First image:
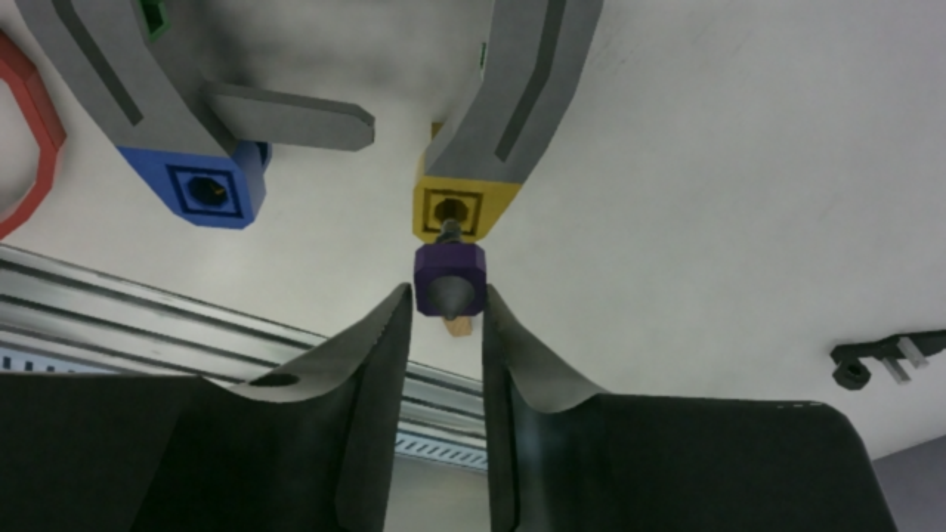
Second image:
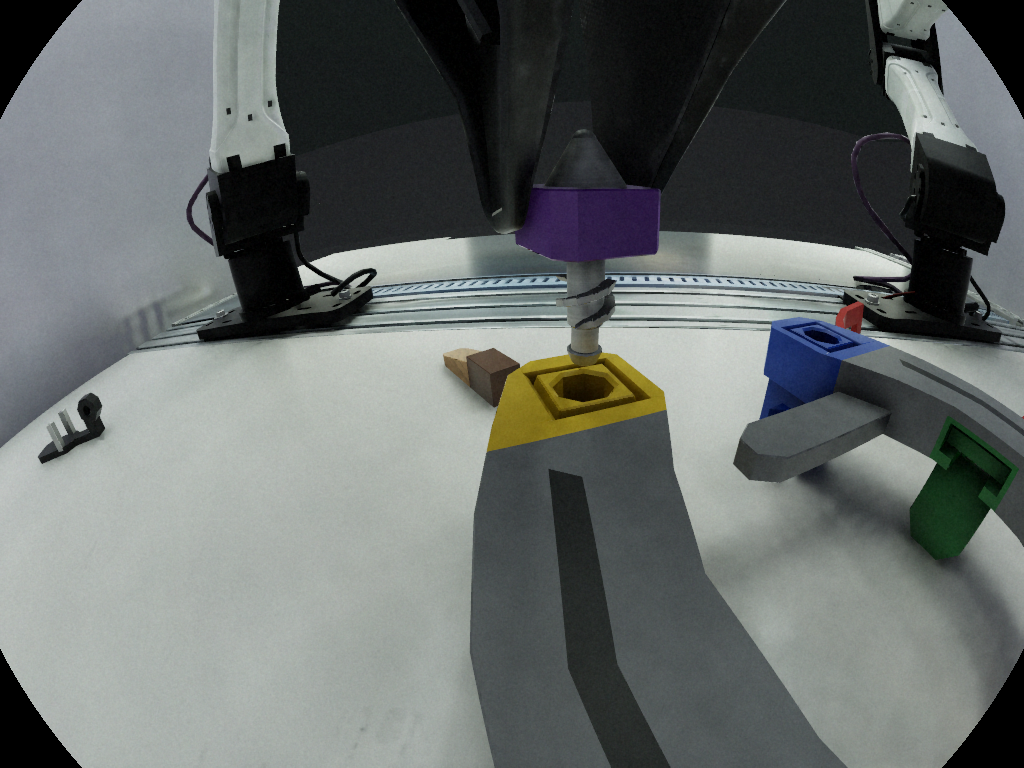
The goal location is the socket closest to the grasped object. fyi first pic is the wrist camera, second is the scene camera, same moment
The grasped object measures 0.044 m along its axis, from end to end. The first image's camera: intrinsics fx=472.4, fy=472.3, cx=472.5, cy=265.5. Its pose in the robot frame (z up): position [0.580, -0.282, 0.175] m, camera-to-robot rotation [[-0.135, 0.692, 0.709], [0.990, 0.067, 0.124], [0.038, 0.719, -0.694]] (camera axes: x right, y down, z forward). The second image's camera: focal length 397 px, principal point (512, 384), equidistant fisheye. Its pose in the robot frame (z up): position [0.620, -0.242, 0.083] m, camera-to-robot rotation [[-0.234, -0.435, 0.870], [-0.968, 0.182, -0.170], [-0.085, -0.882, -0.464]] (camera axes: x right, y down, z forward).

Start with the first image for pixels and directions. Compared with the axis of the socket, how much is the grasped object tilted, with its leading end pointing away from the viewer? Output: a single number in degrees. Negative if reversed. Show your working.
Leading end at (450, 223)
30 mm back along its center line: (450, 283)
If it were straight, that would be at (451, 288)
The difference has a component of 4.2 px toward the viewer
At about 2.19 px/mm, that's 4.2 / 2.19 = 1.9 mm
Its back end leans asin(1.9 / 30) = 4° that way, so its leading end points away from the viewer
Answer: 4
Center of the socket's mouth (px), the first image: (451, 213)
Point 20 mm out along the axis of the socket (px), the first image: (451, 252)
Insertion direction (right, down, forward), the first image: [-0.04, -0.72, 0.69]
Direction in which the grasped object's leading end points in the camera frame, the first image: [-0.03, -0.67, 0.74]
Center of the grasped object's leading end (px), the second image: (584, 360)
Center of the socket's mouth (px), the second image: (583, 384)
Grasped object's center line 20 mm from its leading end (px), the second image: (586, 263)
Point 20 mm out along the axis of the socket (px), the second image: (582, 289)
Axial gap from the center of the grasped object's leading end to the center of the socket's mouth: 5.1 mm
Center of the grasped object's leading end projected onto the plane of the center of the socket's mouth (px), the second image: (584, 383)
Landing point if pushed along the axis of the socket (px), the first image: (450, 214)

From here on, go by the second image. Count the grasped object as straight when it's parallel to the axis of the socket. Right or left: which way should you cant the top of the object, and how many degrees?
Left, 2 degrees

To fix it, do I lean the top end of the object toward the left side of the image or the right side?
Left side
